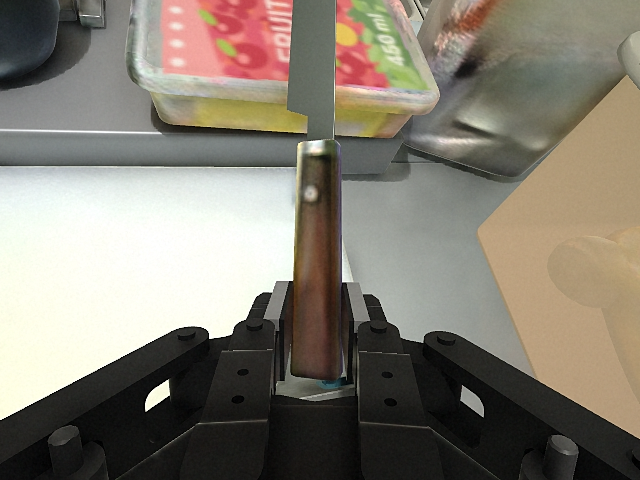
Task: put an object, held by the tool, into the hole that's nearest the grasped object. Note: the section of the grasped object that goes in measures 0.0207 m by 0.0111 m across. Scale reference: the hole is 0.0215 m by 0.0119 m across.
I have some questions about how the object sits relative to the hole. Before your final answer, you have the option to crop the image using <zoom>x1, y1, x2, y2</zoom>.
<zoom>210, 190, 470, 450</zoom>
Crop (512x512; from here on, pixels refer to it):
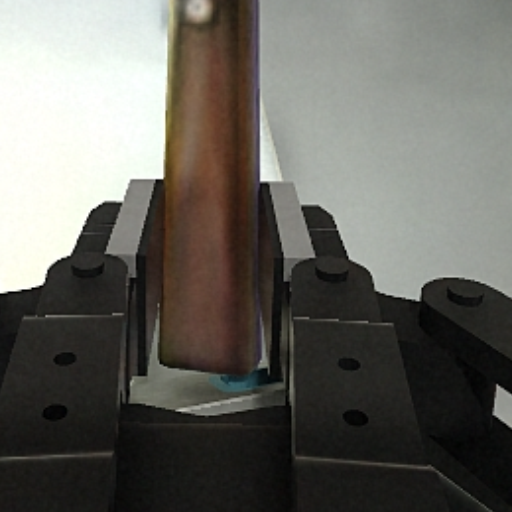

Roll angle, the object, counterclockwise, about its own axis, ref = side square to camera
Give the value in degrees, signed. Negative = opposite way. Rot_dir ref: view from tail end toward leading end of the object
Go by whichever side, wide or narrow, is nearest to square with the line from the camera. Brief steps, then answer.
Across its leading end, its midline runs from [165, 363] to [255, 373]
Square to the camera, that would run from [161, 367] to [257, 369]
So it's rolled about 20° clockwise
=> -20

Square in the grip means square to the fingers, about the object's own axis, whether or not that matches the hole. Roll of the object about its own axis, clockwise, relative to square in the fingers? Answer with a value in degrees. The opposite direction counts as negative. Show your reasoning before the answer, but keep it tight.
Across its leading end, its midline runs from [165, 363] to [255, 373]
Square in the fingers, that would run from [161, 367] to [257, 369]
So it's rolled about 19° clockwise
=> 19

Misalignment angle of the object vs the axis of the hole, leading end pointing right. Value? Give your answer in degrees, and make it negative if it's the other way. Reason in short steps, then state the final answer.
Leading end at [209, 368]
50 mm back along its center line: [213, 127]
If it were straight, that would be at [187, 128]
The difference has a component of 25.7 px right
At about 4.7 px/mm, that's 25.7 / 4.7 = 5.5 mm
Its tail end leans asin(5.5 / 50) = 6° that way, so its leading end points left
=> -6

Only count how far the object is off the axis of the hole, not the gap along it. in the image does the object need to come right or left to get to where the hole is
right

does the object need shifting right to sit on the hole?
yes

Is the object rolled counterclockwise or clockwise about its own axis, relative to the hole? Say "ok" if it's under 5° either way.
Clockwise

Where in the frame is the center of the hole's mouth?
[274, 374]

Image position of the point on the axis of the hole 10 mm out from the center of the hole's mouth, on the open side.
[269, 324]

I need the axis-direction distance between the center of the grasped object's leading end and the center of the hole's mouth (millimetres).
2.3 mm

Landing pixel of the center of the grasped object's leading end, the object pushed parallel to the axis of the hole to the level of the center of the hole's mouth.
[210, 379]

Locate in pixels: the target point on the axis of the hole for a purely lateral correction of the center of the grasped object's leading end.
[273, 362]

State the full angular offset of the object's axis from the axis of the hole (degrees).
6°
